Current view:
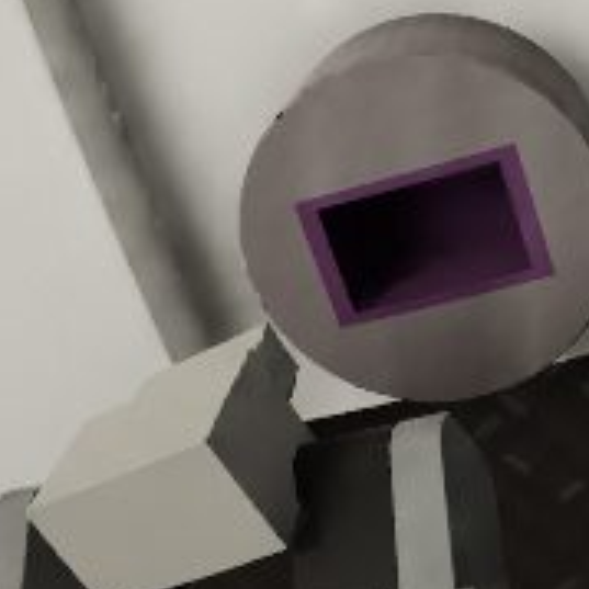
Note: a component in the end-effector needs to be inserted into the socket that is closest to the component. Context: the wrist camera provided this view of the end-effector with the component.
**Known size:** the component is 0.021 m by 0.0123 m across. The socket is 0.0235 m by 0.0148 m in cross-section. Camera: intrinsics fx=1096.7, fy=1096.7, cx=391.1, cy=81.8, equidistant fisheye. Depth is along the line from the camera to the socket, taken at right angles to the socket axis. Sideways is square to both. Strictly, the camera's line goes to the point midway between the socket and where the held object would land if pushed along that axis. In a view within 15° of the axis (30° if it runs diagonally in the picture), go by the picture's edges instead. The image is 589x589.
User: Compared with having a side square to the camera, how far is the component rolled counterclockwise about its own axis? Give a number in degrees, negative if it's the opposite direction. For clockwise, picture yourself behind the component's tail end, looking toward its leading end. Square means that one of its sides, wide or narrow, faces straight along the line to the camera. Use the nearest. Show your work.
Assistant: Across its leading end, its midline runs from (204, 351) to (246, 410)
Square to the camera, that would run from (191, 364) to (259, 398)
So it's rolled about 34° clockwise
=> -34
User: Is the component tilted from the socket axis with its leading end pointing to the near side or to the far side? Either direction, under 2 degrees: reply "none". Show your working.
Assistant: Leading end at (225, 381)
20 mm back along its center line: (169, 493)
If it were straight, that would be at (169, 488)
The difference has a component of 3.9 px to the far side
At about 8.16 px/mm, that's 3.9 / 8.16 = 0.5 mm
Its tail end leans asin(0.5 / 20) = 1° that way, so its leading end points to the near side
=> none
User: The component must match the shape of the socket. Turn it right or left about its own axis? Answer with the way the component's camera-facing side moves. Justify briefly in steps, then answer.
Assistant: Across its leading end, its midline runs from (204, 351) to (246, 410)
Matched to the socket, that would run from (211, 349) to (239, 412)
So it's rolled about 12° left
=> right
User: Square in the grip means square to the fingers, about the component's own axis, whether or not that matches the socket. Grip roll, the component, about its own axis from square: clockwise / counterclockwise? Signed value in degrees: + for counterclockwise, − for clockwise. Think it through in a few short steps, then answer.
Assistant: Across its leading end, its midline runs from (204, 351) to (246, 410)
Square in the fingers, that would run from (211, 349) to (239, 412)
So it's rolled about 12° counterclockwise
=> 12
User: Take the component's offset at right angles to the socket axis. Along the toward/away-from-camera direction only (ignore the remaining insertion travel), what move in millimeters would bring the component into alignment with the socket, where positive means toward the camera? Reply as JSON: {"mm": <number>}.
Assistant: {"mm": 12.2}
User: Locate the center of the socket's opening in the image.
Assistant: (424, 240)
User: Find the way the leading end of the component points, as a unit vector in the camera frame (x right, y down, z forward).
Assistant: [0.13, -0.28, 0.95]
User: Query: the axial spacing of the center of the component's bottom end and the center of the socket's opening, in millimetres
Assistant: 26.8 mm
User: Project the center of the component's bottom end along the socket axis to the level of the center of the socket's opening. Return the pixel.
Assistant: (280, 276)
